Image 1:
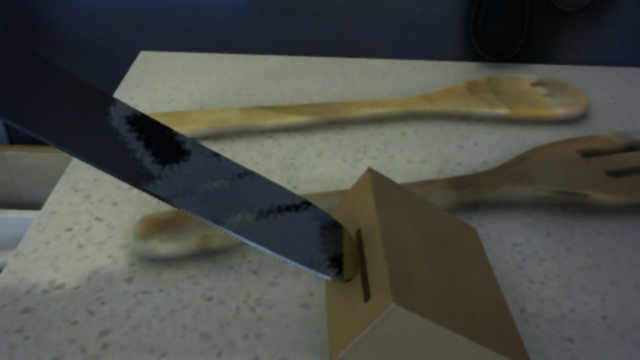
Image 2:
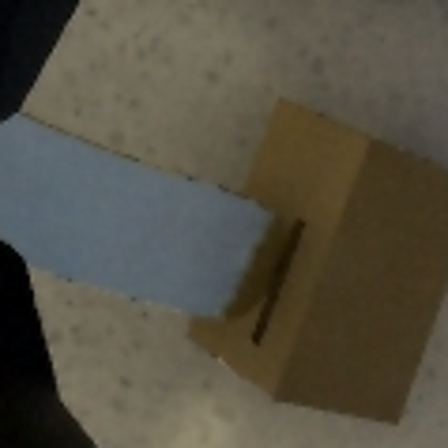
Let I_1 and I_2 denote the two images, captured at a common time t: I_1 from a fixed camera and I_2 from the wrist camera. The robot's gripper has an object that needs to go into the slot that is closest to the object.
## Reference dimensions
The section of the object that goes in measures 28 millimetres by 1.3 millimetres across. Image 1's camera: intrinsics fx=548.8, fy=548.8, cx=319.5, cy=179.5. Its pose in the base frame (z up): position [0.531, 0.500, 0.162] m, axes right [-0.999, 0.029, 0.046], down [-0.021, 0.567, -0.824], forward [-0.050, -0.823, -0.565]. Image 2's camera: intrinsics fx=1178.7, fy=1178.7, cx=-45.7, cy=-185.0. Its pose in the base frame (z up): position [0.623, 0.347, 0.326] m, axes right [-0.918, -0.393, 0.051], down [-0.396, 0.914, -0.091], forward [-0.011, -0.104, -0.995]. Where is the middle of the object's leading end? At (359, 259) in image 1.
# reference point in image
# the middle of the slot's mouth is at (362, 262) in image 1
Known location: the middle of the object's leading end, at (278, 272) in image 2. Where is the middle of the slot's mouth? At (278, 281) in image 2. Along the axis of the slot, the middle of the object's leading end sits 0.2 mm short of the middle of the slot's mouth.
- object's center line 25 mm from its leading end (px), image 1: (284, 223)
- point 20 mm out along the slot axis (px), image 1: (302, 233)
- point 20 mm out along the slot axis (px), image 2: (221, 264)
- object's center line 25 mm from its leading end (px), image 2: (206, 252)
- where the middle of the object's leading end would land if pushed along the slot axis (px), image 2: (278, 273)
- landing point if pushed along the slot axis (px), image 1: (360, 259)
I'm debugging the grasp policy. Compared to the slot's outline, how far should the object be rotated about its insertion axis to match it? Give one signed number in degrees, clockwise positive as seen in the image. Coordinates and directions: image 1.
-3°
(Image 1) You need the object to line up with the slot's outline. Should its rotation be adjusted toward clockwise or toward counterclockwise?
It should be adjusted toward counterclockwise.
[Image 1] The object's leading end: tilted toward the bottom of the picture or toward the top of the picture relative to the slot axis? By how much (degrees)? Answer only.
0°
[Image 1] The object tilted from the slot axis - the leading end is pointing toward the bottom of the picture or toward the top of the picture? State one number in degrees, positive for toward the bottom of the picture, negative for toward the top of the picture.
0
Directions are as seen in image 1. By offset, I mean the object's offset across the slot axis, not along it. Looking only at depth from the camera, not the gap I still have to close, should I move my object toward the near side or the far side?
Toward the near side.
